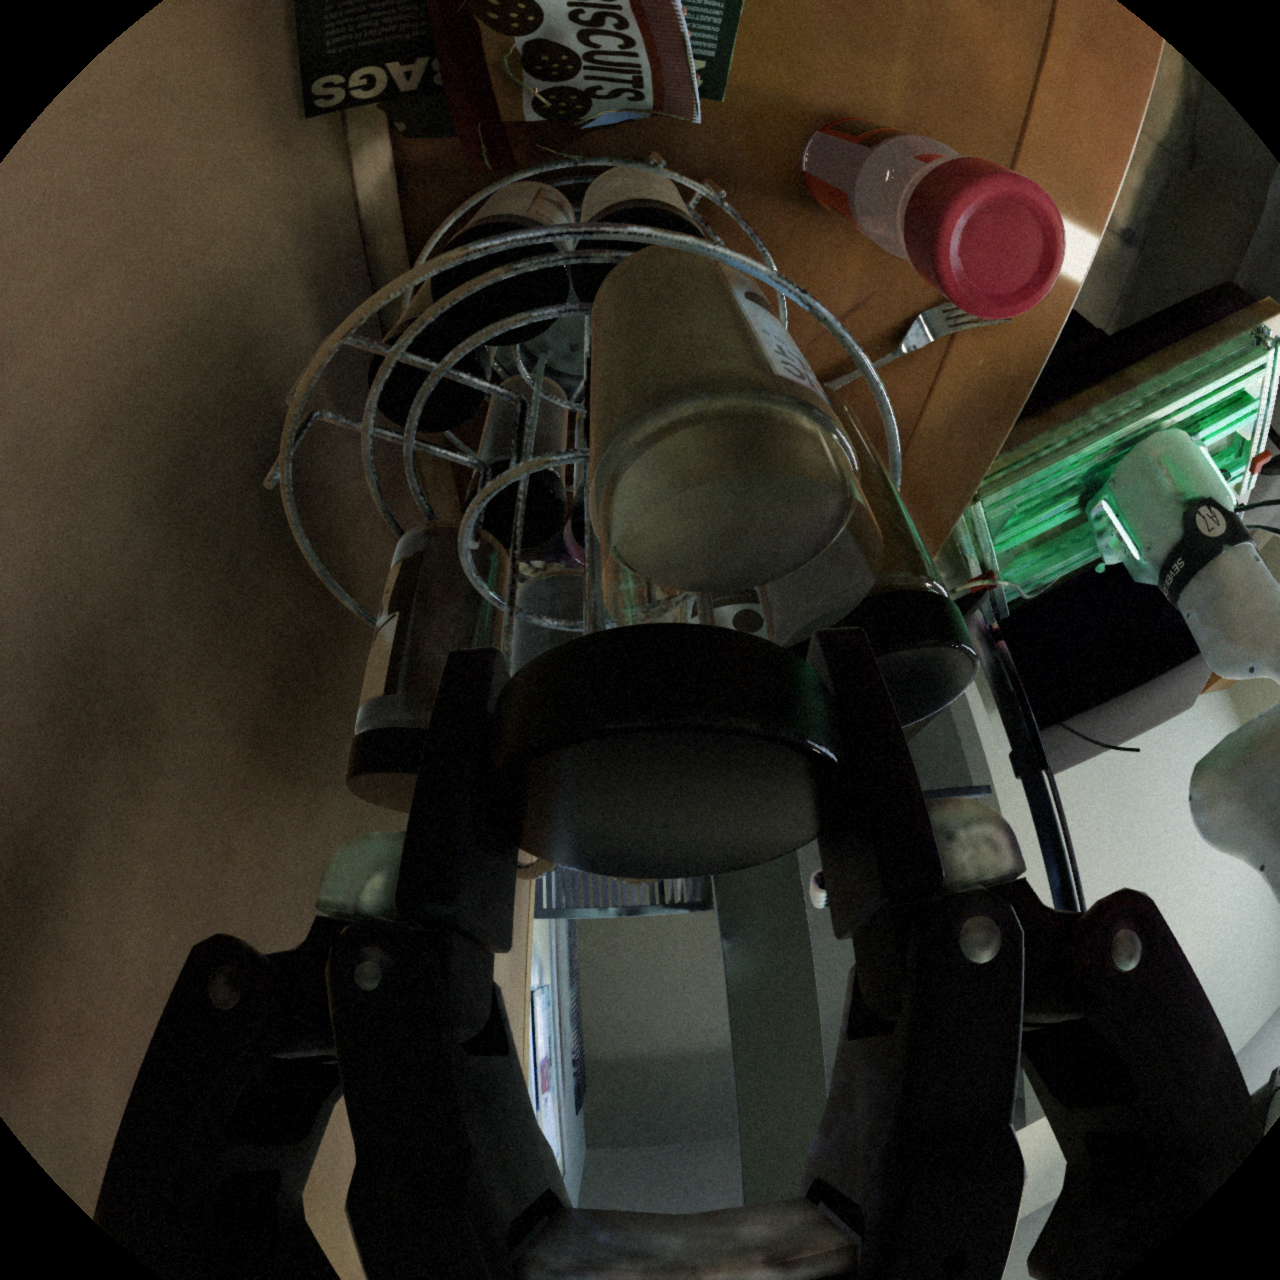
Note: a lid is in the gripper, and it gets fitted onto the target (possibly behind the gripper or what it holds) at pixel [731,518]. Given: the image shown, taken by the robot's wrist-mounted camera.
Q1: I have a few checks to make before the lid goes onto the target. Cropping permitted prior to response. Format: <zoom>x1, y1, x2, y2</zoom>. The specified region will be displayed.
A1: <zoom>320, 210, 1060, 950</zoom>
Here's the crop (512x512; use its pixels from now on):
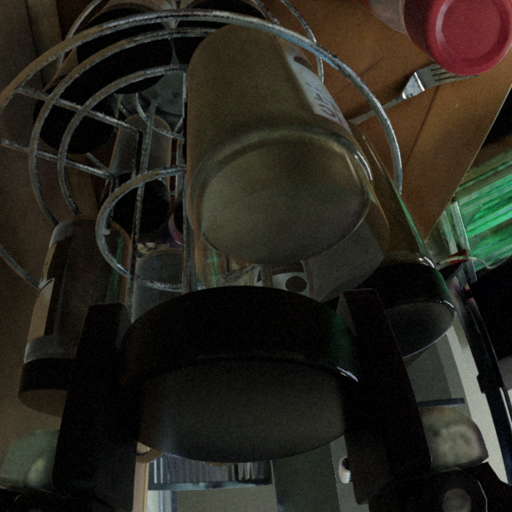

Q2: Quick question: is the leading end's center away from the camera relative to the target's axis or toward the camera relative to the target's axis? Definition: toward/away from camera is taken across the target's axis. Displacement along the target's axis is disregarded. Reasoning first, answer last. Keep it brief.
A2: Leading end at [238, 366], target at [284, 213]
Gap along the axis ≈ 31.3 mm
Pushed straight on, it lands at [226, 242]
Its miss has a component of 19.1 px away from the camera
Scale that way ≈ 2.96 px/mm
Offset = 19.1 / 2.96 = 6.5 mm
=> away

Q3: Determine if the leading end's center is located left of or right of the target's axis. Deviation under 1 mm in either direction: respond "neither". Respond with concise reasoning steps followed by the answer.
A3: Leading end at [238, 366], target at [284, 213]
Gap along the axis ≈ 31.3 mm
Pushed straight on, it lands at [226, 242]
Its miss has a component of 62.0 px left
Scale that way ≈ 4.39 px/mm
Offset = 62.0 / 4.39 = 14.1 mm
=> left

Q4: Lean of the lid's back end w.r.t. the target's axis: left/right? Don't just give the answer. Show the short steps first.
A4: Leading end at [238, 366]
10 mm back along its center line: [239, 413]
If it were straight, that would be at [242, 416]
The difference has a component of 1.8 px left
At about 5.56 px/mm, that's 1.8 / 5.56 = 0.3 mm
Its back end leans asin(0.3 / 10) = 2° that way, so its leading end points right
=> left

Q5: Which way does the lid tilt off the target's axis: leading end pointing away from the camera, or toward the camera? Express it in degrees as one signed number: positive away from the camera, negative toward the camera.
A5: 10

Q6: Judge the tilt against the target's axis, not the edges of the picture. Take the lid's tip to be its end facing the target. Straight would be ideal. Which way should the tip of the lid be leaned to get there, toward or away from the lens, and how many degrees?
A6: Toward the lens, 10°
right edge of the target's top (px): [365, 202]
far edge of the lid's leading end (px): [251, 414]
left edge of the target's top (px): [201, 227]
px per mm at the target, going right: 4.5
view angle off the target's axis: 46°
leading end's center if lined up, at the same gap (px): [312, 341]
